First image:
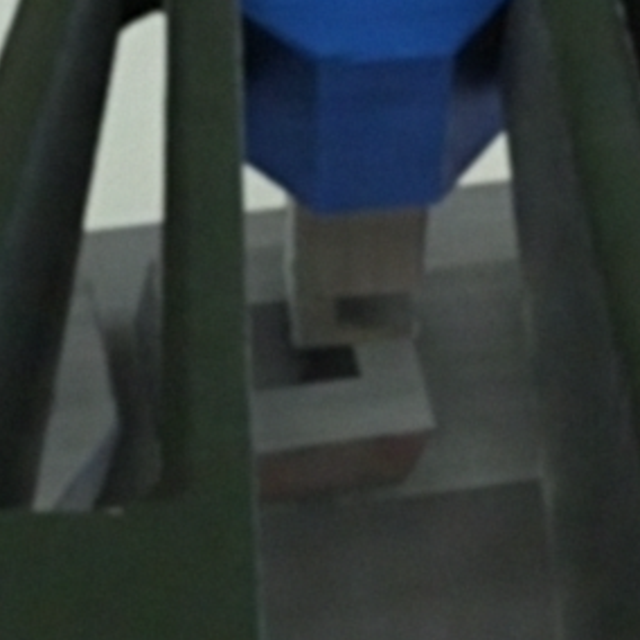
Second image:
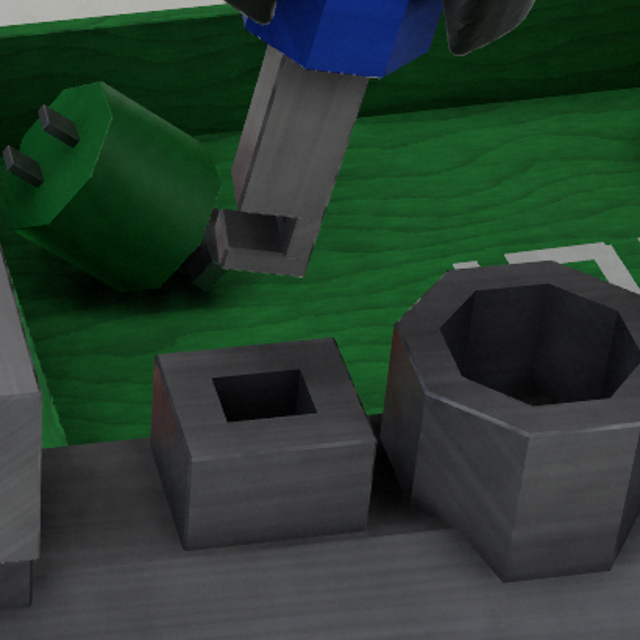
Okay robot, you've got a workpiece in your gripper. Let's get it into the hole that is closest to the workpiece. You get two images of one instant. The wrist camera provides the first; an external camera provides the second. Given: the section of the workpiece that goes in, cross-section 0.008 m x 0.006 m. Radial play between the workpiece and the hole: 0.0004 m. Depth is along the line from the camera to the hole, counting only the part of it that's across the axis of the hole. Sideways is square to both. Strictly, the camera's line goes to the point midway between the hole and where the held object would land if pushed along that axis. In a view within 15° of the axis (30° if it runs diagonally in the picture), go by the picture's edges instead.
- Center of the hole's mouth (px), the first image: [292, 342]
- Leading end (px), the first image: [350, 304]
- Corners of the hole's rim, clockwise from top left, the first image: [223, 306], [340, 291], [362, 378], [243, 394]
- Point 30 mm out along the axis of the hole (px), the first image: [374, 153]
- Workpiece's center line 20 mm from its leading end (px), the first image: [356, 148]
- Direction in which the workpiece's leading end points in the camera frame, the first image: [0.10, 0.57, 0.82]
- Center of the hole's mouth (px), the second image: [264, 395]
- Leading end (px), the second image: [258, 253]
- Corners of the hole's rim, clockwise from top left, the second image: [211, 377], [300, 368], [318, 413], [227, 422]
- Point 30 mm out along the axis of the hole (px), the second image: [287, 129]
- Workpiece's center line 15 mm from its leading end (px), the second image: [298, 125]
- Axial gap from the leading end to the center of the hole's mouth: 14 mm
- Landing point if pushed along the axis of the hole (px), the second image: [248, 374]
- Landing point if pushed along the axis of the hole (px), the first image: [312, 384]
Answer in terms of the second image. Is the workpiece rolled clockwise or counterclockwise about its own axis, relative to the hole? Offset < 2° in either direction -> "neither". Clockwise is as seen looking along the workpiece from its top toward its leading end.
Clockwise
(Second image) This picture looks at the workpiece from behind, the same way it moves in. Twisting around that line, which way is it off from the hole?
Clockwise.
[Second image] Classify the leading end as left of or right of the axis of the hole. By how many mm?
2 mm left
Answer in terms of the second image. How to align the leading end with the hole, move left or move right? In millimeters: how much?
2 mm right
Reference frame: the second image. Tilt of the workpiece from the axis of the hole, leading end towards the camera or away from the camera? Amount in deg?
2.9° away
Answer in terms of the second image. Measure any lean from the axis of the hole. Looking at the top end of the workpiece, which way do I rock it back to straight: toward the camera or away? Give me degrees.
Away from the camera, 2.9°
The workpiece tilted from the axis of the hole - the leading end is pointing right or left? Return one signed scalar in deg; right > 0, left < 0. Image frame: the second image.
-9.8
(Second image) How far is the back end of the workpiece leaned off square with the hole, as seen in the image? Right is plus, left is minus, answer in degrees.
9.8°
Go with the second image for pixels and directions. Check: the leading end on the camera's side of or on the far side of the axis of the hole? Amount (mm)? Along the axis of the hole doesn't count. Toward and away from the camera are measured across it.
3 mm to the far side
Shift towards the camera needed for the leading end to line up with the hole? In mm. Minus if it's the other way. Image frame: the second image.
3
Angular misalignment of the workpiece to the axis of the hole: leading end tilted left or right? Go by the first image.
Right
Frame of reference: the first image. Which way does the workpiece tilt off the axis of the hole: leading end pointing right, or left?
Right
